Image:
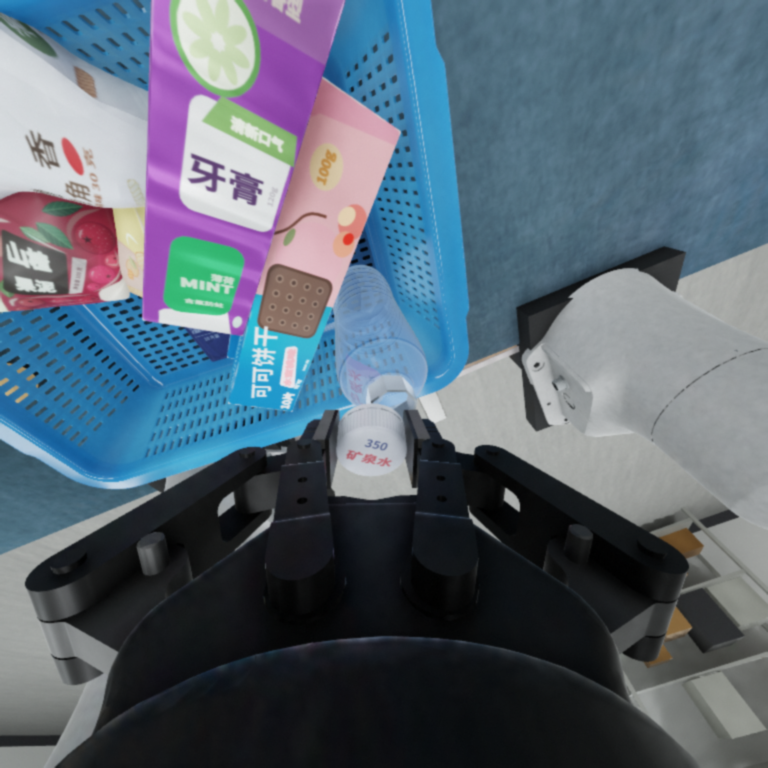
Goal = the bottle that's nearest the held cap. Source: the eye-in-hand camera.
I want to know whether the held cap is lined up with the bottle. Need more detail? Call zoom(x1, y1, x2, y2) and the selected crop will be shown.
zoom(300, 310, 450, 460)
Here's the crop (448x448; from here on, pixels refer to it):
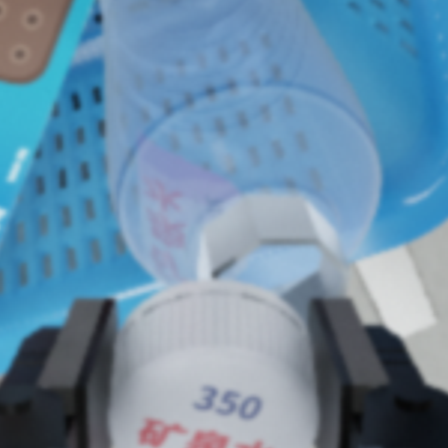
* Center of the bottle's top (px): (278,295)
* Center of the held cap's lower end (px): (213,355)
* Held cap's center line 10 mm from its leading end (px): (214,398)
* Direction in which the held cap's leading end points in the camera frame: [-0.04, -0.57, 0.82]
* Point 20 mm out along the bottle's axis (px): (302,375)
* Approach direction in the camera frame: [-0.17, -0.59, 0.79]
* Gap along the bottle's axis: 13.1 mm
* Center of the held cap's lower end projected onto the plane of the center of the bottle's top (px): (203,303)
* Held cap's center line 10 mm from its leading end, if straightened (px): (221,399)

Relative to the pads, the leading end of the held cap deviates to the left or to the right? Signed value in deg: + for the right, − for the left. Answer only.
0

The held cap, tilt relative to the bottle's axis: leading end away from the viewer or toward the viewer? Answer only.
Away

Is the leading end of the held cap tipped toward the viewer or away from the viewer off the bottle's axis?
Away

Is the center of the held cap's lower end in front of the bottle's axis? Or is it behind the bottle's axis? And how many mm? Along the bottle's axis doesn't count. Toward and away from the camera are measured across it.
2.4 mm in front

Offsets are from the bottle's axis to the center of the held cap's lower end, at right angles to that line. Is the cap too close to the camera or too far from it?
Too close

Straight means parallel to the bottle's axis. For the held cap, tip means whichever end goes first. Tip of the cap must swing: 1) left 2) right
1
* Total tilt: 7°
